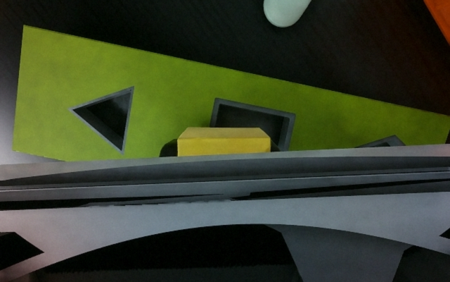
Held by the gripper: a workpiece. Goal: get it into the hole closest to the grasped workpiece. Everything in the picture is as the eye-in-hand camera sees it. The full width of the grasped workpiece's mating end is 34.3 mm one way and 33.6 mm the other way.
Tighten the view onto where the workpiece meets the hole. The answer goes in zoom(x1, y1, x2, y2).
zoom(100, 42, 340, 282)
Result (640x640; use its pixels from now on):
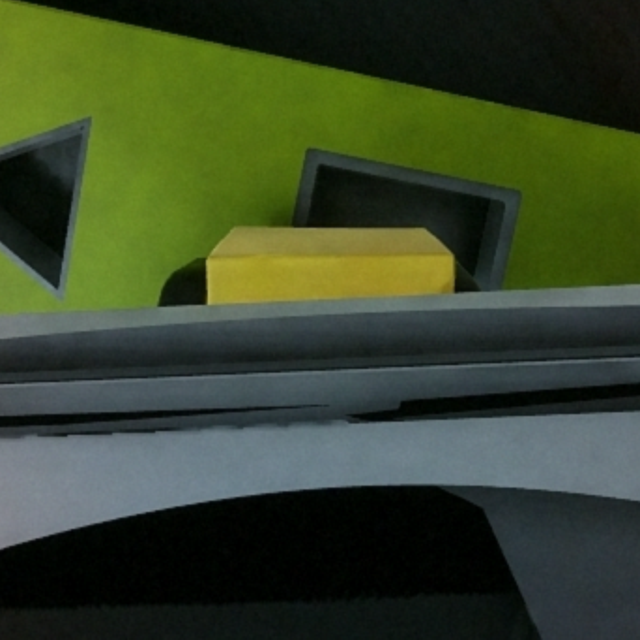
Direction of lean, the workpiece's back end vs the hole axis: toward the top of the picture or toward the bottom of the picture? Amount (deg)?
1° up
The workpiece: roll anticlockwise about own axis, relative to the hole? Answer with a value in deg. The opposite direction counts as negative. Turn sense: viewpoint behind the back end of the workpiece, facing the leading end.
11
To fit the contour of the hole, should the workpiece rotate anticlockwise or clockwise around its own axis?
clockwise
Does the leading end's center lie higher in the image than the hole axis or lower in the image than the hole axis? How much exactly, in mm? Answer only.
6.8 mm lower
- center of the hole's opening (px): (393, 276)
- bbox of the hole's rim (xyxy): [280, 162, 511, 385]
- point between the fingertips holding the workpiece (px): (329, 304)
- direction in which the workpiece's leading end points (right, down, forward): [-0.01, -0.16, 0.99]
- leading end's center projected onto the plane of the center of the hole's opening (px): (331, 313)
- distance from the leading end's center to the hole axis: 13.1 mm
